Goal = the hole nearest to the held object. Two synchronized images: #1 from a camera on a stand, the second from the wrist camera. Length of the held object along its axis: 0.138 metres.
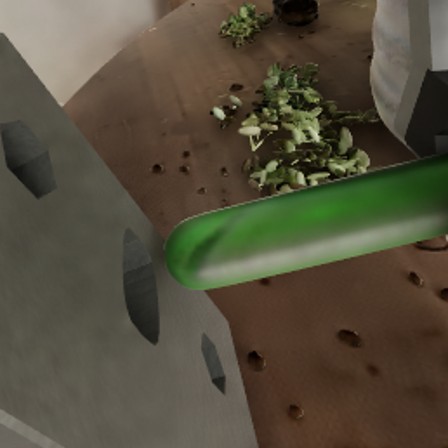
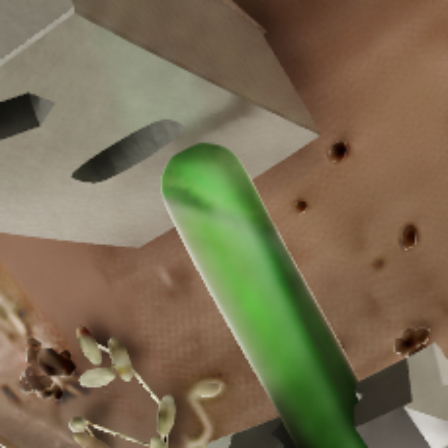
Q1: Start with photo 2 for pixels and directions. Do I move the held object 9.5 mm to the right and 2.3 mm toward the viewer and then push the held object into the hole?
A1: Not yet. That move goes the wrong way. Tilt the held object's back end 8° toward the viewer, pivoting on its leading end. Move the held object 9.5 mm to the left and 2.3 mm toward the viewer. Then slide it straight in.
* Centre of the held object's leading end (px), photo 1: (167, 258)
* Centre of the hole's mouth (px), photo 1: (141, 281)
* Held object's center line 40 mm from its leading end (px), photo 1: (391, 207)
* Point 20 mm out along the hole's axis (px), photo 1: (248, 241)
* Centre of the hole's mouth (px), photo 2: (128, 152)
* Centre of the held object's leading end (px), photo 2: (187, 150)
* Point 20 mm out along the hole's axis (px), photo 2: (175, 253)
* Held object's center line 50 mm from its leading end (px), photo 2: (317, 404)
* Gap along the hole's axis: 3.2 mm
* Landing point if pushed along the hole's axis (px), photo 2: (179, 134)
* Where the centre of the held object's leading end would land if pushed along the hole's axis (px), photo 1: (152, 264)
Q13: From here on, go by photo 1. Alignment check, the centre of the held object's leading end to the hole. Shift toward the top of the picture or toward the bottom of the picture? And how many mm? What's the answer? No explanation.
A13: Down, 2.2 mm
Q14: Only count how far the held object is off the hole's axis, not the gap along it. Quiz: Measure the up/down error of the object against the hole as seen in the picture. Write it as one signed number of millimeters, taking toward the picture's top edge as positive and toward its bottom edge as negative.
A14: +2.2 mm
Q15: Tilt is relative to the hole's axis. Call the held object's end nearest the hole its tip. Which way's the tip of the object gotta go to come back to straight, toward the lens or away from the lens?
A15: Away
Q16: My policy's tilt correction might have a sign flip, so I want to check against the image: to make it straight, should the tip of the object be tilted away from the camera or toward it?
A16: The tip should be tilted away from the camera.
